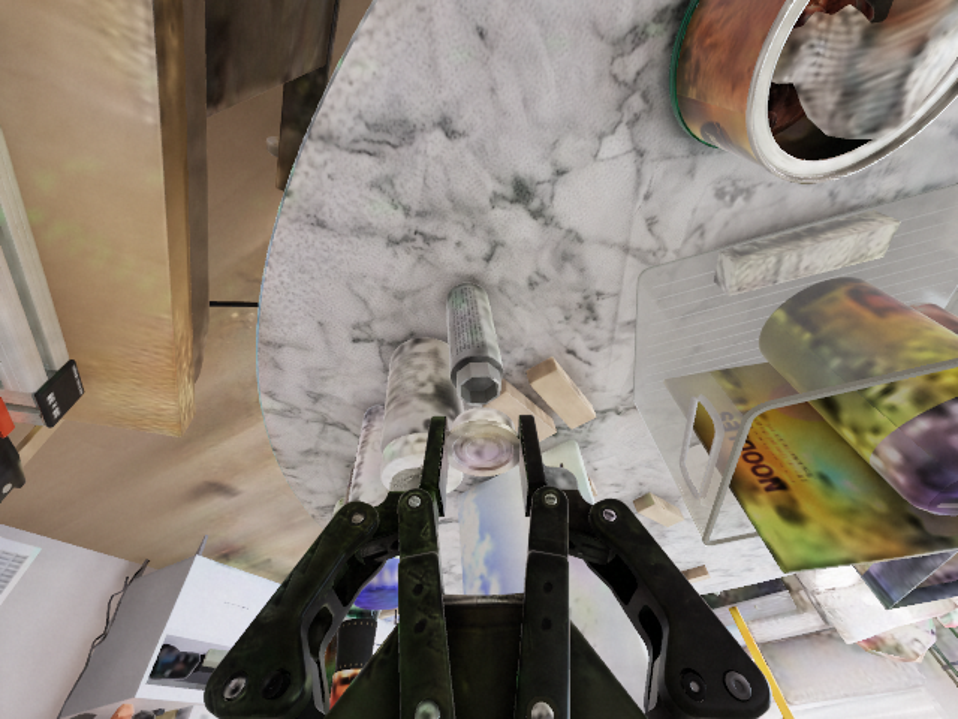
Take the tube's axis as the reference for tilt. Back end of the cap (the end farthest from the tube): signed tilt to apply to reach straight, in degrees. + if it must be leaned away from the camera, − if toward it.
4°
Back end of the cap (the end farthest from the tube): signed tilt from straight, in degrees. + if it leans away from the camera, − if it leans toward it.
-4°
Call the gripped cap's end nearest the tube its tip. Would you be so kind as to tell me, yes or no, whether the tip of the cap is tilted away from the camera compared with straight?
Yes
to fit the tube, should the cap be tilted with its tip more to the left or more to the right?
left
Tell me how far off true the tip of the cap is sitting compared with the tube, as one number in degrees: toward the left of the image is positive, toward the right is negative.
-7°
